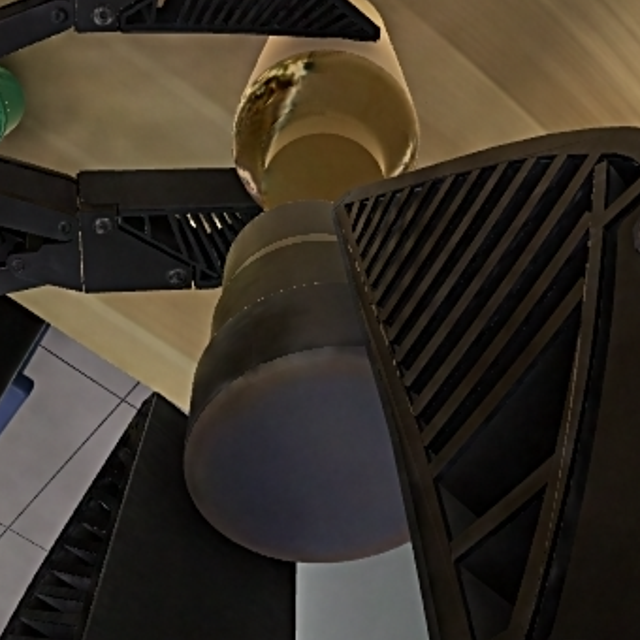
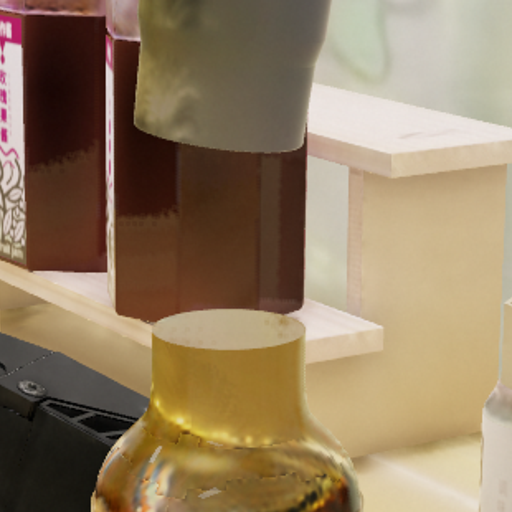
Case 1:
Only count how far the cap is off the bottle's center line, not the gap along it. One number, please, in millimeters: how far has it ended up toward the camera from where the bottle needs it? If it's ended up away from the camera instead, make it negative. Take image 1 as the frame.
-1 mm
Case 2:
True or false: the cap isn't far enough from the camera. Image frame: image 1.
False
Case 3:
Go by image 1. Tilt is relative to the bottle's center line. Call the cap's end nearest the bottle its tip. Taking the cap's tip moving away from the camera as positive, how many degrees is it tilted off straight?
3°
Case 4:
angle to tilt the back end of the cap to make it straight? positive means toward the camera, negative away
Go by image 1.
-3°
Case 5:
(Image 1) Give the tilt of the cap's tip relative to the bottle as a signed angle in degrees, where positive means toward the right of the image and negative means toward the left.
-7°
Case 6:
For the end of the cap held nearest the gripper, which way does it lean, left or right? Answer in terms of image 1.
right
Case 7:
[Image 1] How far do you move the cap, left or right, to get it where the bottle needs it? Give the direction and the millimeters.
2 mm right
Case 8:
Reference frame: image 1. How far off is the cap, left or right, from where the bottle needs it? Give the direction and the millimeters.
2 mm left
